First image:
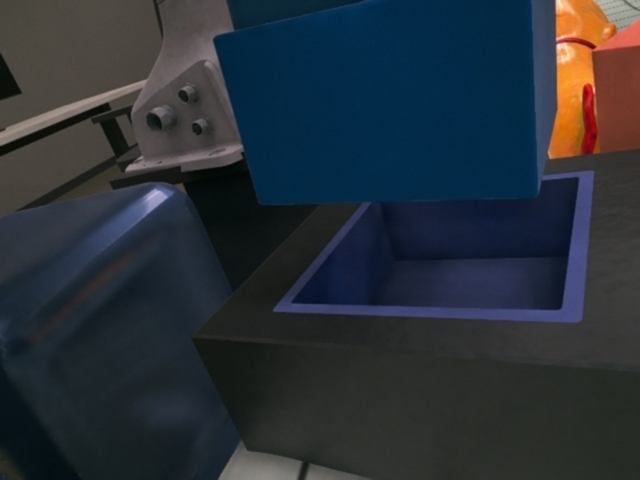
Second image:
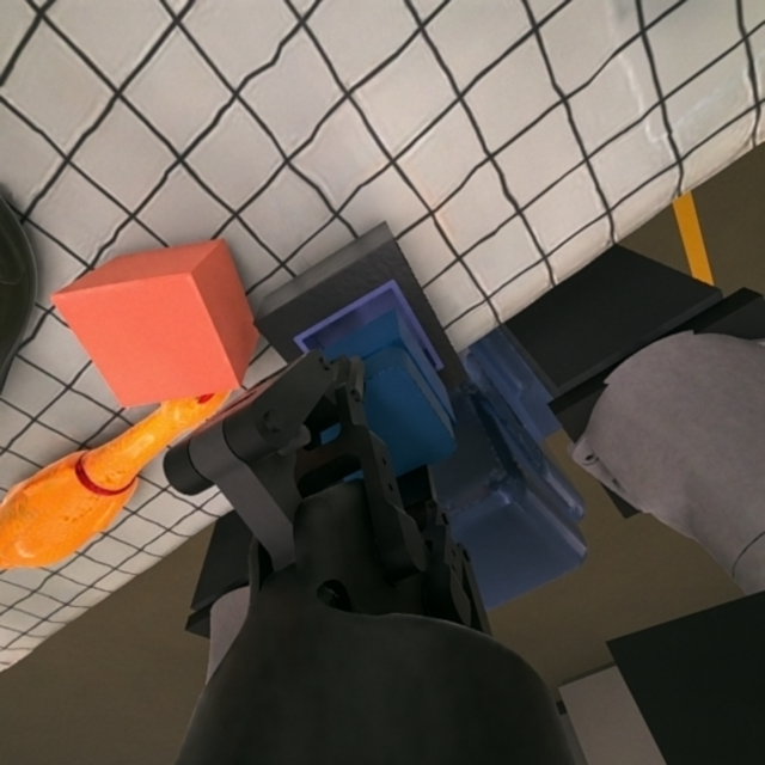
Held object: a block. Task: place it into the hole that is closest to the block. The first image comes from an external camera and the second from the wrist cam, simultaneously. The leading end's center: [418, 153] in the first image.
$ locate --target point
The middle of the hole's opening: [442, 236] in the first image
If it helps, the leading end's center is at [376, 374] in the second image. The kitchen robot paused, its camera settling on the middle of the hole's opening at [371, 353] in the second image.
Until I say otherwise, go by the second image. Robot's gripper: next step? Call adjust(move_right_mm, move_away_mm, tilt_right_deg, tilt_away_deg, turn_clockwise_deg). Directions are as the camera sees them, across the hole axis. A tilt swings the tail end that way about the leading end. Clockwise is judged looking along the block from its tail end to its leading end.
adjust(-0.9, -0.7, 4, 3, 2)
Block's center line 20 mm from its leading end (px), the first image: [407, 74]
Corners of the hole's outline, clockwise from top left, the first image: [376, 196], [579, 176], [561, 310], [289, 303]
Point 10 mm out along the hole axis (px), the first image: [434, 204]
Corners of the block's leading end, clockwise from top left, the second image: [304, 360], [395, 307], [445, 388], [361, 430]
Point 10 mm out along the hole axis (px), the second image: [373, 361]
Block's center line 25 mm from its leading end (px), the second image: [377, 398]
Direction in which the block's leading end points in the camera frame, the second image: [-0.03, -0.52, 0.85]
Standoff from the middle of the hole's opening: 25 mm
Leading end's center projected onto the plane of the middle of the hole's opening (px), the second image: [373, 354]
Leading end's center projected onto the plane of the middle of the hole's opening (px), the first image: [438, 237]
